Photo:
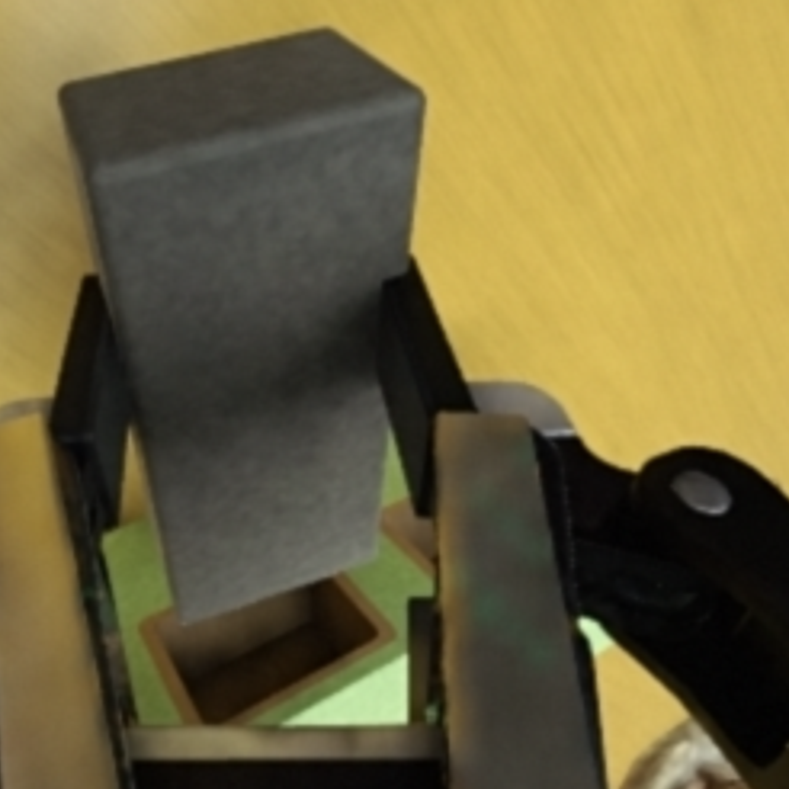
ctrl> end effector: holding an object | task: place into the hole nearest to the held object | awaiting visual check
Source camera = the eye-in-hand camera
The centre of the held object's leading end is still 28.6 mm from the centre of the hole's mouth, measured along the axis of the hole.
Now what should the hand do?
Swing the object's tail end 15° away from the viewer, pivoting on its leading end. Roll it 11° anticlockwise, as seen from its tail end. Shift the object 2.7 mm toward the viewer. Then guide it straight in.
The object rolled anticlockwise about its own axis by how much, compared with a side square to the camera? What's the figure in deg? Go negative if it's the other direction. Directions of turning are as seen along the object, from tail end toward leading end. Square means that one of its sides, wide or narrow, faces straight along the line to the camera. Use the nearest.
16
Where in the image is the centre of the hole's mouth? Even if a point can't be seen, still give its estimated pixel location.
(264, 629)
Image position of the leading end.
(258, 536)
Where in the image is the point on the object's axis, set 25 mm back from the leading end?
(253, 474)
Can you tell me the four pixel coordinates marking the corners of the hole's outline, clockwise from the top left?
(151, 624), (308, 550), (383, 636), (206, 732)
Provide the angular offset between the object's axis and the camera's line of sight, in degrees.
31
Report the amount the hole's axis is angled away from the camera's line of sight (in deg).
40
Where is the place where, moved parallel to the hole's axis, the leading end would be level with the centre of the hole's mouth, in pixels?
(265, 620)
